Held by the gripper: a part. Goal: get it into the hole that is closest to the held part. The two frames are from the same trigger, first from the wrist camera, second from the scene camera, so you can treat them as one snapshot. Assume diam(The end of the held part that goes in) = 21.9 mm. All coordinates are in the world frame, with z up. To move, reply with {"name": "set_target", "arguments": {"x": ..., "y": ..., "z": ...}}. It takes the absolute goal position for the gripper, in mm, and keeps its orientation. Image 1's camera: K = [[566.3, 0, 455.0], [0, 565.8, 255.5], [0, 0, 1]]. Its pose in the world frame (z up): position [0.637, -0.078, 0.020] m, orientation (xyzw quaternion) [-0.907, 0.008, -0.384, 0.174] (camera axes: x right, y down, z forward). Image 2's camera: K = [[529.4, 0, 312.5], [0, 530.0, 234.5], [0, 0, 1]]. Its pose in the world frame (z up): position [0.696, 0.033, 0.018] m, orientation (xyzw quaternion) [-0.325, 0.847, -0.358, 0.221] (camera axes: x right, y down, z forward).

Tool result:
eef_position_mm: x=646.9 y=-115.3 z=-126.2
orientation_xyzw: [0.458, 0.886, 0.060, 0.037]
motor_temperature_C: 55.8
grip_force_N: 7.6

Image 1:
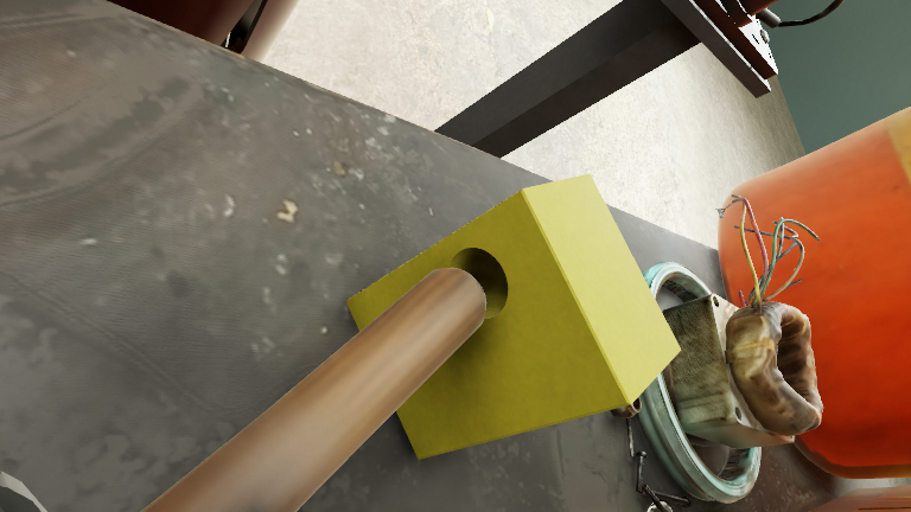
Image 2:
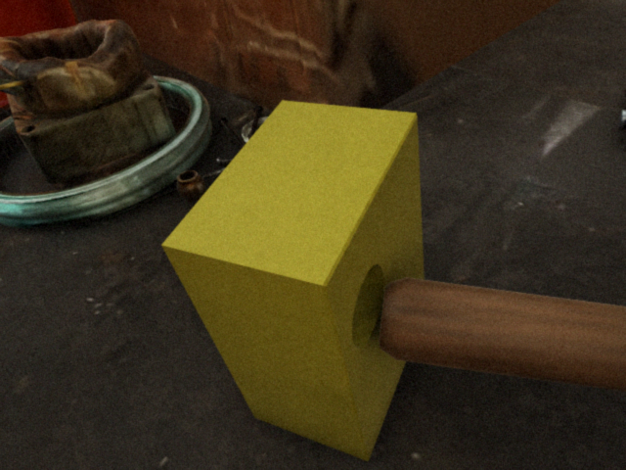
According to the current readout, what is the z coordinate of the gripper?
-126.2

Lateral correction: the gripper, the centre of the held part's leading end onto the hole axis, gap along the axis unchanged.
{"name": "set_target", "arguments": {"x": 646.7, "y": -114.7, "z": -122.9}}
